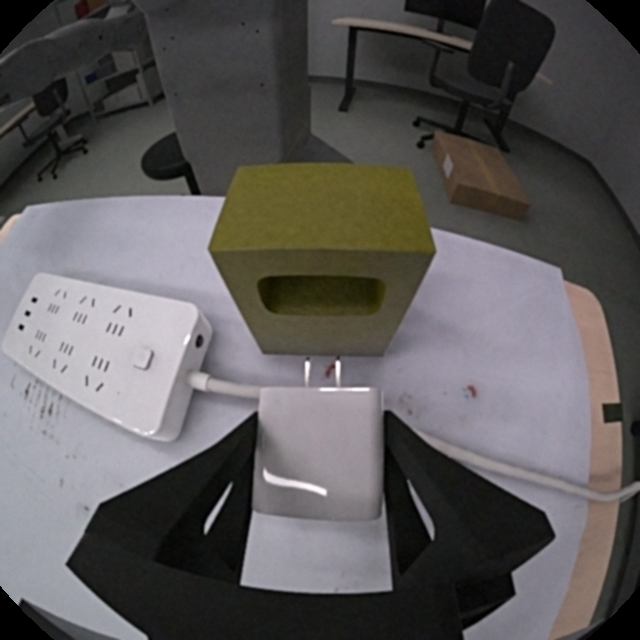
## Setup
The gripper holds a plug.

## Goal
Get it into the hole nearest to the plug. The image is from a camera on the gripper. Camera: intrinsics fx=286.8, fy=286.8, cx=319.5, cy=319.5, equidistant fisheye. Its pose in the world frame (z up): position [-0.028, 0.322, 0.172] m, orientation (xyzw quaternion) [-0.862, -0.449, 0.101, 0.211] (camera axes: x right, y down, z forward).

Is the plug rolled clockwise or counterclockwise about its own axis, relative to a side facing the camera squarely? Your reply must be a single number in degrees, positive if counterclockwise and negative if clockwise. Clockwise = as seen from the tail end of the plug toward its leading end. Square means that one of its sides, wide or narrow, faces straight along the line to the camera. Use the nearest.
9
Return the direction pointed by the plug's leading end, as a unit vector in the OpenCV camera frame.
[0.03, -0.90, 0.44]
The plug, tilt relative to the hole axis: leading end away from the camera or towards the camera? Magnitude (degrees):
1° towards
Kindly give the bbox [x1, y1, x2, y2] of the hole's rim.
[257, 275, 386, 316]
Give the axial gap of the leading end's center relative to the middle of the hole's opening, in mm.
20.8
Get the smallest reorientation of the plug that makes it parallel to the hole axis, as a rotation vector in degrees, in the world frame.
[0, -1, 0]
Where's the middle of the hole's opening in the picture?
(321, 297)
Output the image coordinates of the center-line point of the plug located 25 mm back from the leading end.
(321, 416)
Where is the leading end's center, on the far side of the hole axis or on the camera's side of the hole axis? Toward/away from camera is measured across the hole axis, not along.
far side
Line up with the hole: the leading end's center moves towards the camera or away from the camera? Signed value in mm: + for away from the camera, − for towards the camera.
-14.1
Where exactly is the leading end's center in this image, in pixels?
(323, 357)
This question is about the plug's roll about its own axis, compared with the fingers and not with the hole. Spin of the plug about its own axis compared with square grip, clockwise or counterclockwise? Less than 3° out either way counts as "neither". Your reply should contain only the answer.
counterclockwise
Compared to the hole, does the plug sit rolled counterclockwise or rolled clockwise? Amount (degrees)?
8° counterclockwise
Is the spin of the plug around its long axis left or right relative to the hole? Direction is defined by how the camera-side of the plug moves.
left
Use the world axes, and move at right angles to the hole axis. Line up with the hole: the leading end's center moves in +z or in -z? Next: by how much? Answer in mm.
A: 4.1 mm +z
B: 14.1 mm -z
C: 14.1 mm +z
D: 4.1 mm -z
C
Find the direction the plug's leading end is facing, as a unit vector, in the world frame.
[-0.80, 0.60, 0.01]
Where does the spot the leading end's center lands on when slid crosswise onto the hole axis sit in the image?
(320, 344)
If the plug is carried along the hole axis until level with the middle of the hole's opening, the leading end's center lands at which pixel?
(324, 314)
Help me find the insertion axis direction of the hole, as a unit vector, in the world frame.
[-0.80, 0.60, 0.00]
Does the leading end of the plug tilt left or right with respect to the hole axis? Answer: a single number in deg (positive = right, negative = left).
0
